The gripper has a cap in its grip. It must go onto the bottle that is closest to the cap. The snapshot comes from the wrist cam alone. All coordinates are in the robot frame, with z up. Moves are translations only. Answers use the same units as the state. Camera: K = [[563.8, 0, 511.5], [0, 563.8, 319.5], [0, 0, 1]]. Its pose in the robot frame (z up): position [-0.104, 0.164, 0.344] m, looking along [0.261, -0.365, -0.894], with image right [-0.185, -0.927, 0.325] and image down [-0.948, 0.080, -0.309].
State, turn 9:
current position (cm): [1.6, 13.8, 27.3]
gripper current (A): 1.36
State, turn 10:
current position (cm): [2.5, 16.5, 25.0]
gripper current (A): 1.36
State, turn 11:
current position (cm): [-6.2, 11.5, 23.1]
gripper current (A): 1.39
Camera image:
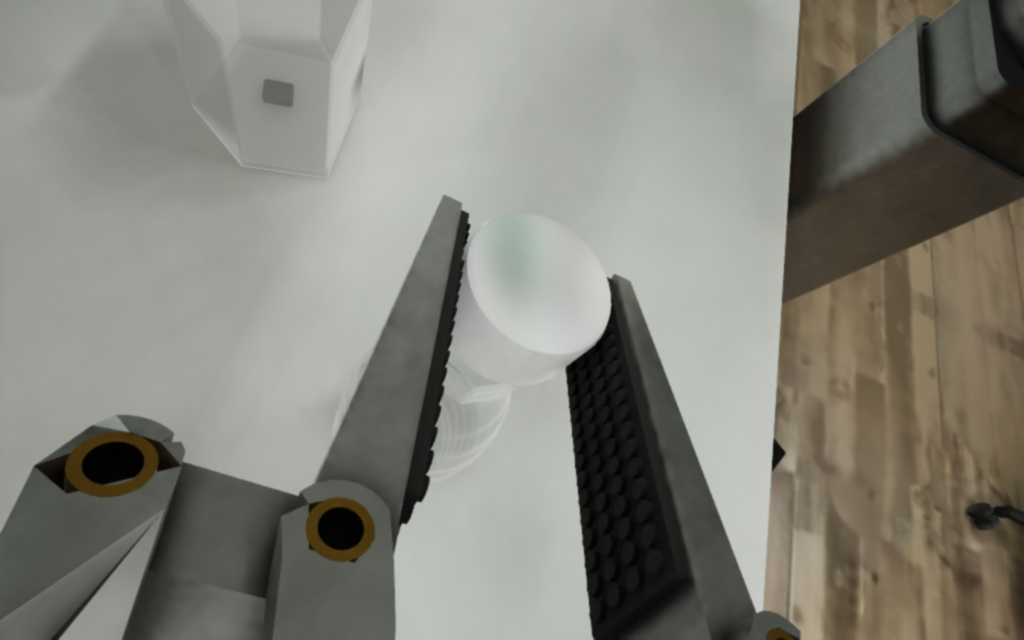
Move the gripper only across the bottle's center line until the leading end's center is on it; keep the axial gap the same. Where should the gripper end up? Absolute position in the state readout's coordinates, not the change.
[-6.3, 11.6, 23.1]
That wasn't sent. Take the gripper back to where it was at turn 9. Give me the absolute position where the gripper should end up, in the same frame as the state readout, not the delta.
[1.6, 13.8, 27.3]
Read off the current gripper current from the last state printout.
1.39 A
